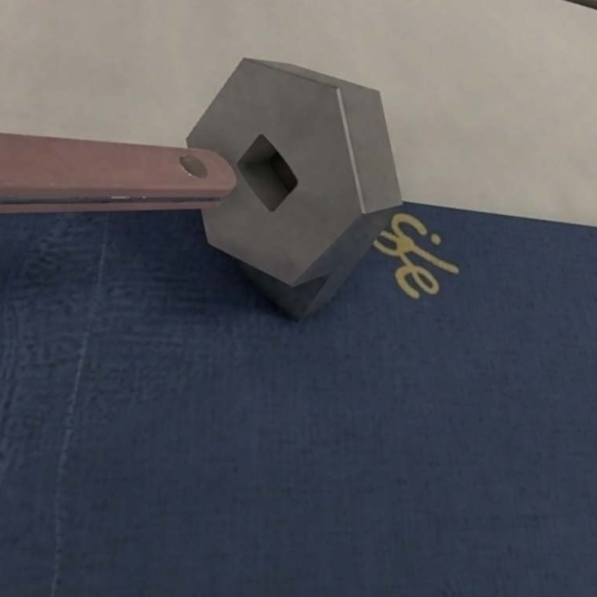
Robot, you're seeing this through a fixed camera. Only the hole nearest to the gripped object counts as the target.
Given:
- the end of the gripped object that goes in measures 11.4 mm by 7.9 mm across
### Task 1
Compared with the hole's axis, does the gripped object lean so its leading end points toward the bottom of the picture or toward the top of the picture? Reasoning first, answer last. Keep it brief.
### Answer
Leading end at (224, 179)
30 mm back along its center line: (105, 176)
If it were straight, that would be at (112, 192)
The difference has a component of 17.1 px toward the top of the picture
At about 5.47 px/mm, that's 17.1 / 5.47 = 3.1 mm
Its back end leans asin(3.1 / 30) = 6° that way, so its leading end points toward the bottom of the picture
Answer: down
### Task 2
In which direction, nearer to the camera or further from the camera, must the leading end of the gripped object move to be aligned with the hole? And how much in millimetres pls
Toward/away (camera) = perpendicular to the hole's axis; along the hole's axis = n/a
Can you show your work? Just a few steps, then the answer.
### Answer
Leading end at (224, 179), hole at (266, 173)
Gap along the axis ≈ 14.1 mm
Pushed straight in, it lands at (264, 174)
Its miss has a component of 2.2 px further from the camera
Scale that way ≈ 3.22 px/mm
Offset = 2.2 / 3.22 = 0.7 mm
Answer: 0.7 mm nearer
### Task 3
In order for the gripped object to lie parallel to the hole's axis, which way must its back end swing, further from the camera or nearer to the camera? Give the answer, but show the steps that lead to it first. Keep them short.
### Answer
If it were straight, the gripped object would be seen about 43° from end-on
It's seen about 46° from end-on
Its back end leans 46 - 43 = 3° further from the camera, so its leading end points nearer to the camera
Answer: nearer
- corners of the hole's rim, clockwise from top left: (262, 130), (300, 181), (270, 215), (234, 165)
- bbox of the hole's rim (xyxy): [234, 130, 300, 215]
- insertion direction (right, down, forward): [0.52, -0.14, 0.84]
